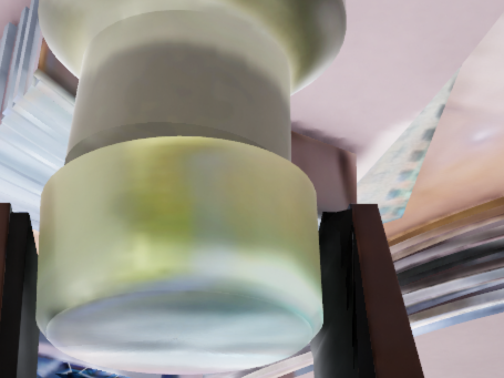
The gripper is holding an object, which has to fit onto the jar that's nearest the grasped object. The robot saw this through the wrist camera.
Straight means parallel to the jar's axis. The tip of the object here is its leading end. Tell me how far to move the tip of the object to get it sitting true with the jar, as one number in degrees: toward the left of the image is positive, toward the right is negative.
-5°
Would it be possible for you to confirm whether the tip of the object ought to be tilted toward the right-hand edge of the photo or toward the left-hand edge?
It ought to be tilted toward the right-hand edge.
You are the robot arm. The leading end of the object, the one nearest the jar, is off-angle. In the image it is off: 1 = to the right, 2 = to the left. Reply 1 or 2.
2
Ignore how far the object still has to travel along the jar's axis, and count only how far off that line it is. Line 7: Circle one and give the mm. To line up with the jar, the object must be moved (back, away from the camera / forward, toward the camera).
Forward, toward the camera, 3 mm
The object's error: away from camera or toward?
Away from the camera.
